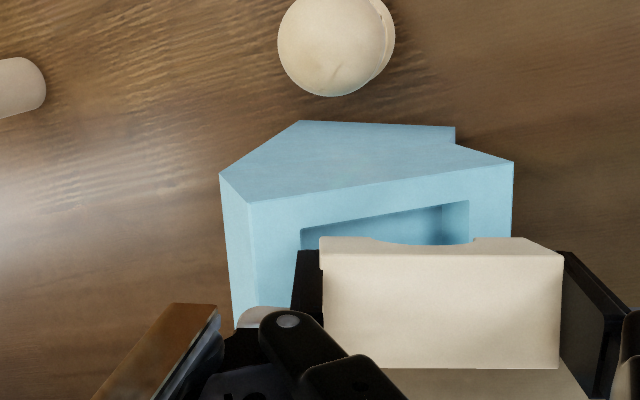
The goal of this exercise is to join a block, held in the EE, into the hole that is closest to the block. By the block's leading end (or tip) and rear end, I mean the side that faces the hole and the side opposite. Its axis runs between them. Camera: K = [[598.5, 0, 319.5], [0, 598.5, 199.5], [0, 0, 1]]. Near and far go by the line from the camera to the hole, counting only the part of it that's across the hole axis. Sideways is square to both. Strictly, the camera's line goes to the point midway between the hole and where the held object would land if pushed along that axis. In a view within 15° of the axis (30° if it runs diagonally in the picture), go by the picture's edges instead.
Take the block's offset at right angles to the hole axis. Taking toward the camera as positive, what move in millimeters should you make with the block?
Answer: -0.6 mm
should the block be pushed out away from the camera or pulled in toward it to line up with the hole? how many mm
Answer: pushed out away from the camera, 0.6 mm
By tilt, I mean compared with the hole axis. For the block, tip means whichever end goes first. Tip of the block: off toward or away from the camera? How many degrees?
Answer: Away, 22°
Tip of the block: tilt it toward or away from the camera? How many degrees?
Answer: Toward, 22°
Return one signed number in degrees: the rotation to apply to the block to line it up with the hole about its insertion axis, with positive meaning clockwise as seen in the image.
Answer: -5
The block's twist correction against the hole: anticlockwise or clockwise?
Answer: The twist correction is anticlockwise.
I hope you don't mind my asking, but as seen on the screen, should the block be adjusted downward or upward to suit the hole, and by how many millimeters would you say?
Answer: Upward, 1.4 mm
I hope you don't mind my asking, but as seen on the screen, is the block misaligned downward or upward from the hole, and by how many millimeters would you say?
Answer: Downward, 1.4 mm
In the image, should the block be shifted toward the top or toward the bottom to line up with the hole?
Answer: Toward the top
